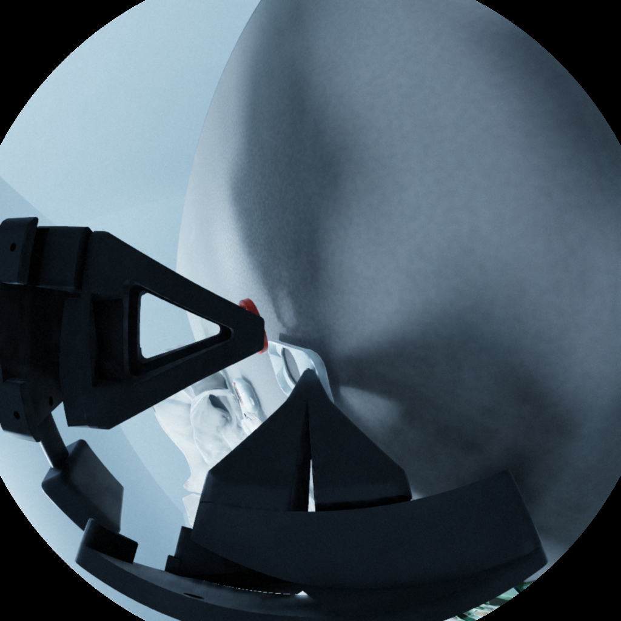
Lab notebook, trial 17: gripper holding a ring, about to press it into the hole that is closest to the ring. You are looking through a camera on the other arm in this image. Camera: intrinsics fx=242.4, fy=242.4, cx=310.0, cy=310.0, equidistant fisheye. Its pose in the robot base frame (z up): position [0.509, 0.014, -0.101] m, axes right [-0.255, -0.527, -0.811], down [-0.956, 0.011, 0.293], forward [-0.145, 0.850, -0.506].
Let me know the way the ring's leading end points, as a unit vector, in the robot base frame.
[0.02, 0.01, -1.00]

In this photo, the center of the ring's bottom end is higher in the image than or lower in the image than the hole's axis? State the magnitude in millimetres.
higher, 31.6 mm

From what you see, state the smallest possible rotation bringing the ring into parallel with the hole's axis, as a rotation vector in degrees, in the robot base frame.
[0, 1, 0]

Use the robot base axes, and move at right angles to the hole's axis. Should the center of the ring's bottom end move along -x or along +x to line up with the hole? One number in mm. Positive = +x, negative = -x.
-31.0

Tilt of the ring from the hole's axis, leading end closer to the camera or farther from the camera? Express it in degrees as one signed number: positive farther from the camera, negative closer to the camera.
0

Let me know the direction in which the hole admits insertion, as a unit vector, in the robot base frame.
[0.00, 0.00, -1.00]

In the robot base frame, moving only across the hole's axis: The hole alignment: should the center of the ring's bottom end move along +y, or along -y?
-y
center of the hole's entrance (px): (294, 376)
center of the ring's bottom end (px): (256, 325)
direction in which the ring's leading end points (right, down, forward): [0.80, -0.31, 0.51]
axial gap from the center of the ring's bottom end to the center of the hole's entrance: 8.9 mm
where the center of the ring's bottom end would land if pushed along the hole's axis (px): (271, 319)
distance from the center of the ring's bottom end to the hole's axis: 31.7 mm
